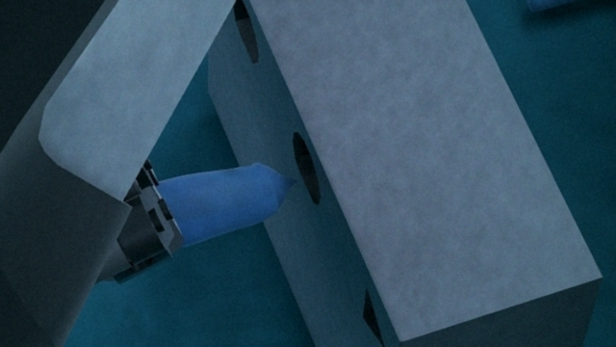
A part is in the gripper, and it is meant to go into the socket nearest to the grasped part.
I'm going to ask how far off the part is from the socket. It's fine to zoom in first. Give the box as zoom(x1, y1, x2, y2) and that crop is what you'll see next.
zoom(190, 90, 390, 290)
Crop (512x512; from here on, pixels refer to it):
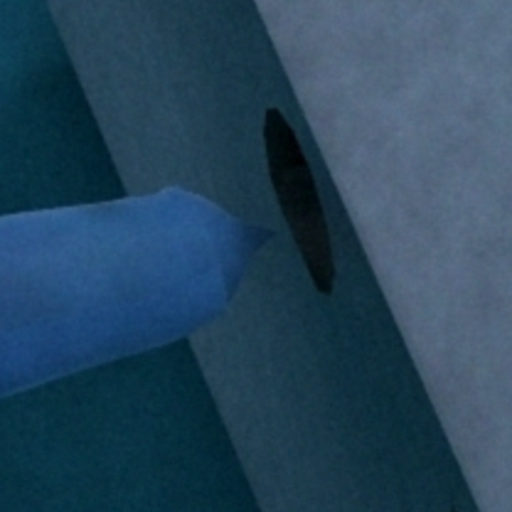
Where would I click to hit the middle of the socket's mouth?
(299, 202)
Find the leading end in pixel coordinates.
(279, 231)
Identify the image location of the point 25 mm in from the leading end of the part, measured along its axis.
(31, 297)
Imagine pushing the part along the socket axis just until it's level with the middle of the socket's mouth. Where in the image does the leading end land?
(301, 224)
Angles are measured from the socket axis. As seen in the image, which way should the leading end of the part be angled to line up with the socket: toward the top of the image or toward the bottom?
top
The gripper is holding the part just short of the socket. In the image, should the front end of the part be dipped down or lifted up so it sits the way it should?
up
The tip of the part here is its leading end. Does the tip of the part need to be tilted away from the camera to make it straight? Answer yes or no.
no
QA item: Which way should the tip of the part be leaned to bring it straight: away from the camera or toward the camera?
The tip should be leaned 2.3° toward the camera.
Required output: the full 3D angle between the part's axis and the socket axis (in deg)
2.9°
